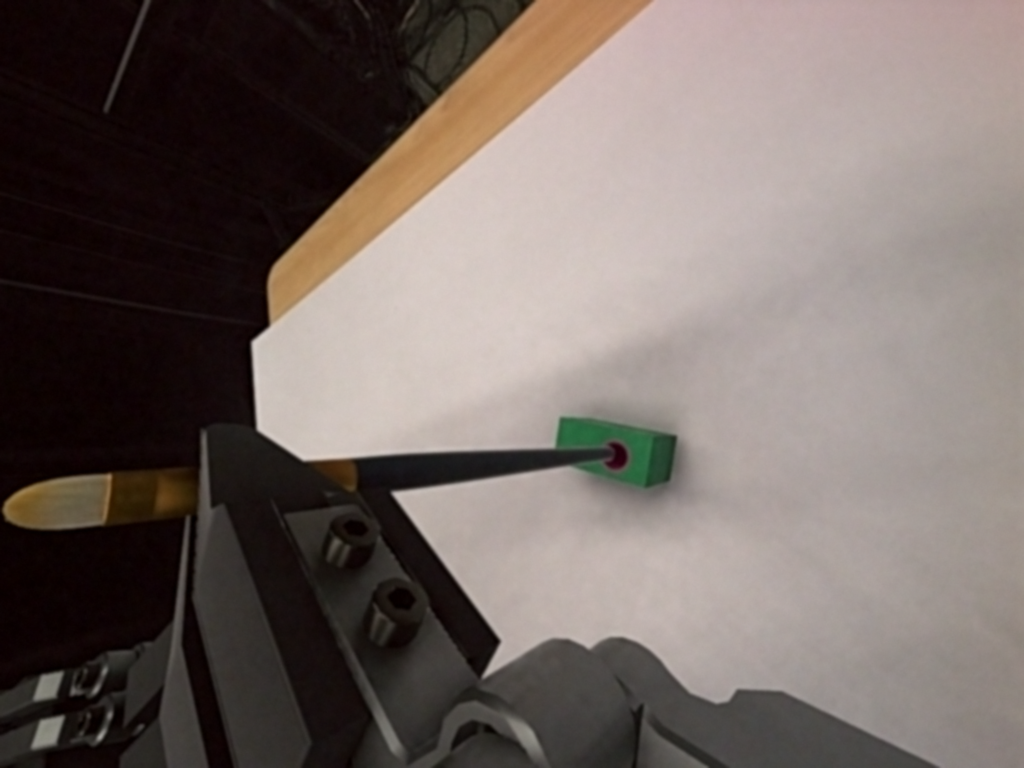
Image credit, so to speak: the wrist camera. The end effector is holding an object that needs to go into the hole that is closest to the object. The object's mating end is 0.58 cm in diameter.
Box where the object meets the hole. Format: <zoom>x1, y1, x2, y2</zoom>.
<zoom>540, 390, 680, 530</zoom>
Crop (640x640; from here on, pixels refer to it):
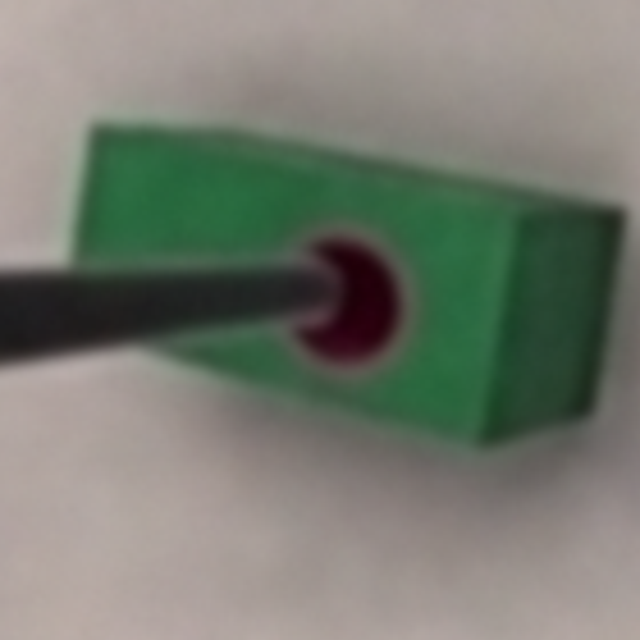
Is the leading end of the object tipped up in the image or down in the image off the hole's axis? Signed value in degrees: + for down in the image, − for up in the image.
0
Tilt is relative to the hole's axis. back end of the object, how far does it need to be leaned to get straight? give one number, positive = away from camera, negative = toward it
-3°
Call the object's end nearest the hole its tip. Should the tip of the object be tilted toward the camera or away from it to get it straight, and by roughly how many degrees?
Away from the camera, 3°
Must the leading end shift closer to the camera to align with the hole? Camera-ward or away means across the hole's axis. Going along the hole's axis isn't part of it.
No
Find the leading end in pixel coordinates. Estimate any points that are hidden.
[317, 289]
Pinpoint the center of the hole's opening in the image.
[341, 301]
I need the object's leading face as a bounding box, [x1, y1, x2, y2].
[288, 257, 346, 321]
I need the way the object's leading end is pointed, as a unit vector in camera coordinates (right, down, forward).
[0.65, 0.08, 0.76]
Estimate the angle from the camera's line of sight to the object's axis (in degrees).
28 degrees
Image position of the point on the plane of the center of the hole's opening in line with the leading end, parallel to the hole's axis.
[423, 277]
